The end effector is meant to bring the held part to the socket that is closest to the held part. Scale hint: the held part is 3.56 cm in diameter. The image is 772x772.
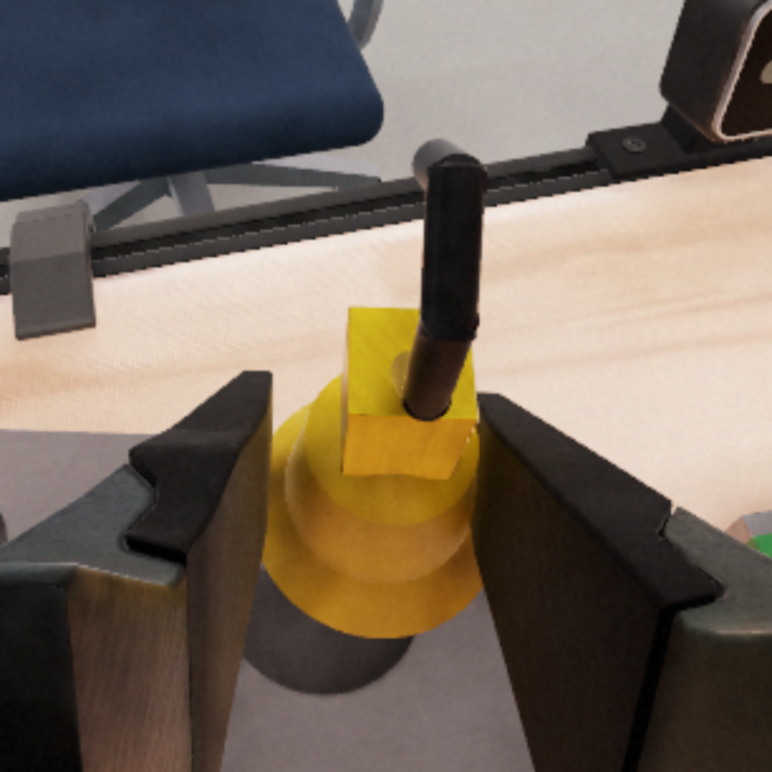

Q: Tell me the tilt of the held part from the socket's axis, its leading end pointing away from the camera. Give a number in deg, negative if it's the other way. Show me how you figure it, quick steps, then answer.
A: If it were straight, the held part would be seen about 24° from end-on
It's seen about 19° from end-on
Its upper end leans 24 - 19 = 5° nearer to the camera, so its leading end points further from the camera
Answer: 5
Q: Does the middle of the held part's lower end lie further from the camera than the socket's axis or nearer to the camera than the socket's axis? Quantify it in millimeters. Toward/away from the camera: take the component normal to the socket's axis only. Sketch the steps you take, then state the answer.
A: Leading end at (375, 502), socket at (321, 582)
Gap along the axis ≈ 37.8 mm
Pushed straight in, it lands at (361, 591)
Its miss has a component of 2.8 px nearer to the camera
Scale that way ≈ 5.62 px/mm
Offset = 2.8 / 5.62 = 0.5 mm
Answer: 0.5 mm nearer
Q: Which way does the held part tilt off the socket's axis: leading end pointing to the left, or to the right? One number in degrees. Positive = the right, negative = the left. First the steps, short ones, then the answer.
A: Leading end at (375, 502)
50 mm back along its center line: (420, 322)
If it were straight, that would be at (410, 275)
The difference has a component of 12.3 px to the right
At about 11.26 px/mm, that's 12.3 / 11.26 = 1.1 mm
Its upper end leans asin(1.1 / 50) = 1° that way, so its leading end points to the left
Answer: -1
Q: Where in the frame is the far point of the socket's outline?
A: (331, 488)
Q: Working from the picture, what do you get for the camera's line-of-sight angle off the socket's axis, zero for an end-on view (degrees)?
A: 19
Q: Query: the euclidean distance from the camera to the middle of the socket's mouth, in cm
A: 15.1 cm
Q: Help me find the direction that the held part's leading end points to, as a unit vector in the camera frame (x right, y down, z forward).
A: [0.02, 0.54, 0.84]
